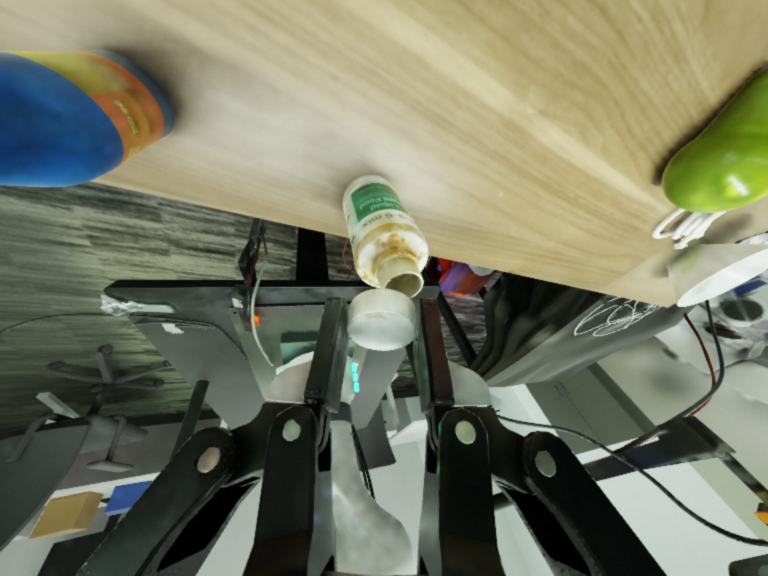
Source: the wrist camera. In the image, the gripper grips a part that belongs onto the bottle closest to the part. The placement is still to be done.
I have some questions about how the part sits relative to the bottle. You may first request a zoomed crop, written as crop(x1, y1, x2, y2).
crop(250, 180, 450, 380)
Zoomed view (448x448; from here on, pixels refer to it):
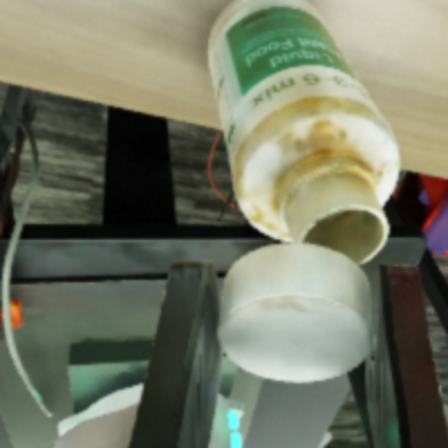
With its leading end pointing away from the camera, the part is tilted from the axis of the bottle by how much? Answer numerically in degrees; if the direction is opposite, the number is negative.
+4.9
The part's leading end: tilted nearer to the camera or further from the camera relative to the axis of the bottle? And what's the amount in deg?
Further, 4.9°
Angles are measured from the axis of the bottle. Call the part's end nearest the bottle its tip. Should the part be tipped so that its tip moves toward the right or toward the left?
Its tip should move toward the left.
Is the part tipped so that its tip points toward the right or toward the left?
Its tip points toward the right.
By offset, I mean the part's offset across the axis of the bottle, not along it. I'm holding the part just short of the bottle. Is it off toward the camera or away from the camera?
It's off toward the camera.
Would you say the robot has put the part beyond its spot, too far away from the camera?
No
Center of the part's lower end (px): (296, 292)
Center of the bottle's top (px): (343, 241)
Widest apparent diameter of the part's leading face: 147 px
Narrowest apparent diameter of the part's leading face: 93 px
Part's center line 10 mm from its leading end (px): (294, 338)
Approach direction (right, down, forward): [-0.23, -0.71, 0.67]
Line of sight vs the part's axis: 51.3°
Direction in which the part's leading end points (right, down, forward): [0.03, -0.71, 0.70]
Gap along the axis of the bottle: 17.1 mm
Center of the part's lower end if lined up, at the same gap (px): (368, 302)
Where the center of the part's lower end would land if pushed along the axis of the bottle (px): (278, 228)
